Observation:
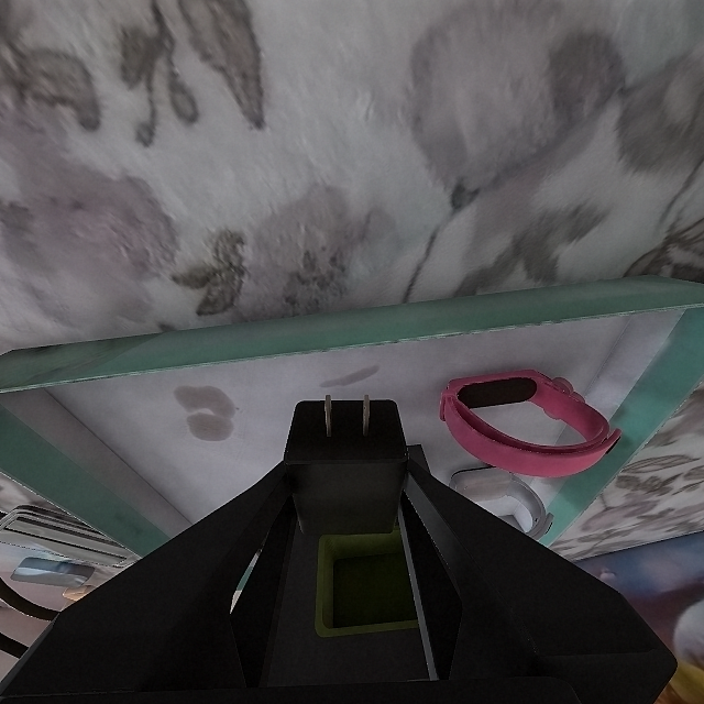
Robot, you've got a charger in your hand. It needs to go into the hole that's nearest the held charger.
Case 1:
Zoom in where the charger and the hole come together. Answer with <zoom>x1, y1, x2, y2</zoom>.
<zoom>220, 284, 640, 704</zoom>
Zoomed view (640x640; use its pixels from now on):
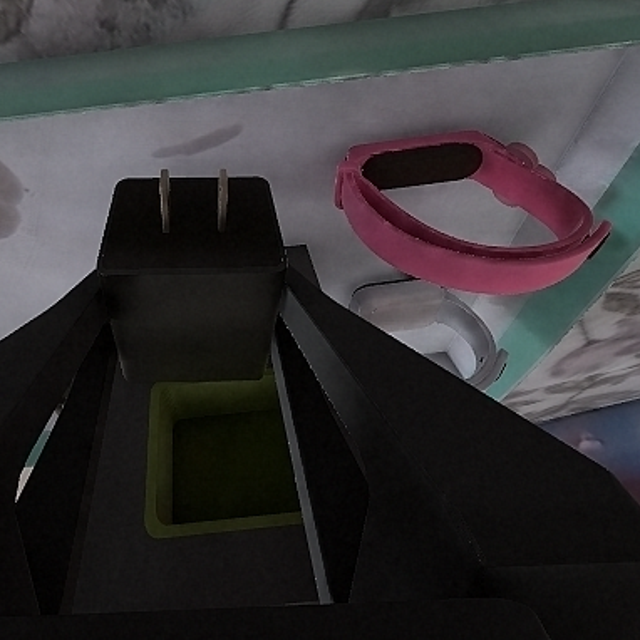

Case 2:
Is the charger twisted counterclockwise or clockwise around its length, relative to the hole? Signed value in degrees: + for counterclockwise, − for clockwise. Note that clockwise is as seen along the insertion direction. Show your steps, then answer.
Across its leading end, its midline runs from x=129, y=330 to x=259, y=328
Matched to the hole, that would run from x=129, y=333 to x=259, y=325
So it's rolled about 2° clockwise
So: -2

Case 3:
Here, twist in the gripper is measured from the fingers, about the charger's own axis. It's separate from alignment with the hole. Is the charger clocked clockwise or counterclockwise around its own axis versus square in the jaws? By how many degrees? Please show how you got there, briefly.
Across its leading end, its midline runs from x=129, y=330 to x=259, y=328
Square in the fingers, that would run from x=129, y=331 to x=259, y=328
So it's rolled about 0°
So: 0°

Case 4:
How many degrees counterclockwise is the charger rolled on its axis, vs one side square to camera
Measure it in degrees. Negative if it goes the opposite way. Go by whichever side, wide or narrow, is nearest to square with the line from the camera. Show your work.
Across its leading end, its midline runs from x=129, y=330 to x=259, y=328
Square to the camera, that would run from x=129, y=332 to x=259, y=327
So it's rolled about 1° clockwise
So: -1

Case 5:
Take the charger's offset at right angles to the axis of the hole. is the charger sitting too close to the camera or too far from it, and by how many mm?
too far from the camera, 22.4 mm
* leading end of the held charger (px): x=194, y=329
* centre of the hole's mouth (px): x=229, y=441
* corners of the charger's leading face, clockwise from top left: x=135, y=287, x=253, y=285, x=267, y=381, x=121, y=384
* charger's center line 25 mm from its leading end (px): x=193, y=283
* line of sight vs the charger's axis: 26°
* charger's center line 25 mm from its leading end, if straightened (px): x=184, y=285
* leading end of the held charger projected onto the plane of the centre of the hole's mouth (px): x=201, y=362
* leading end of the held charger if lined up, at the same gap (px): x=224, y=413
